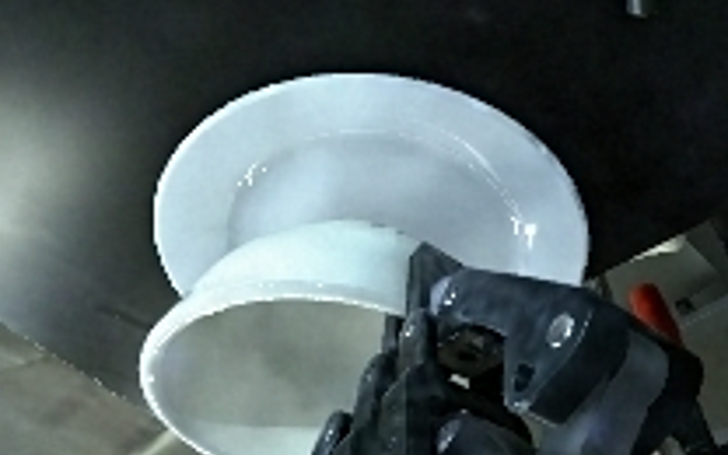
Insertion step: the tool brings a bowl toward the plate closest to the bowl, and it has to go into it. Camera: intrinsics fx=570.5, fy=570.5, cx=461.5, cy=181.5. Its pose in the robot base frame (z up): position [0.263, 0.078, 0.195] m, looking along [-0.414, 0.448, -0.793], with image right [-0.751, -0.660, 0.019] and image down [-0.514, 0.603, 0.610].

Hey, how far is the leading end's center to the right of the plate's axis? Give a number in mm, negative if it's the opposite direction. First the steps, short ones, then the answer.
Leading end at (359, 279), plate at (377, 267)
Gap along the axis ≈ 5.9 mm
Pushed straight in, it lands at (361, 269)
Its miss has a component of 15.6 px to the left
Scale that way ≈ 2.24 px/mm
Offset = 15.6 / 2.24 = 7.0 mm
Answer: -7.0
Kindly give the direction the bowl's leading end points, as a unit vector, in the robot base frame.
[-0.02, -0.03, -1.00]
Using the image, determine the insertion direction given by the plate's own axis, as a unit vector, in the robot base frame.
[0.00, 0.00, -1.00]
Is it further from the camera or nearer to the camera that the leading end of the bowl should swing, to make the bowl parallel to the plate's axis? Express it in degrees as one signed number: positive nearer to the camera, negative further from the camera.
-1
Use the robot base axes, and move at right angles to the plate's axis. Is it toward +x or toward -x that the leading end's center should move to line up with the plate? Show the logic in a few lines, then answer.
Move to the right ≈ 7.0 mm, along [-0.87, -0.50, 0.00]
Move further from the camera ≈ -2.3 mm, along [-0.50, 0.87, 0.00]
x: 7.0 × -0.87 + -2.3 × -0.5 = -4.9 mm
Answer: -x
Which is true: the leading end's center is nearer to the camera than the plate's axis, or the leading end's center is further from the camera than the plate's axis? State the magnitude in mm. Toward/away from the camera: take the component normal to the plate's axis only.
Hard to tell from this view: somewhere between 1.0 mm further and 11.0 mm further. I'd look again from closer, or from another side.
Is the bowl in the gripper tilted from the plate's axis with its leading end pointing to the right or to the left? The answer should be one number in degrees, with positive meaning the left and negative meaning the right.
-2
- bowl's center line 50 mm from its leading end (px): (338, 379)
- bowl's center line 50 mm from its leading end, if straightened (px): (343, 378)
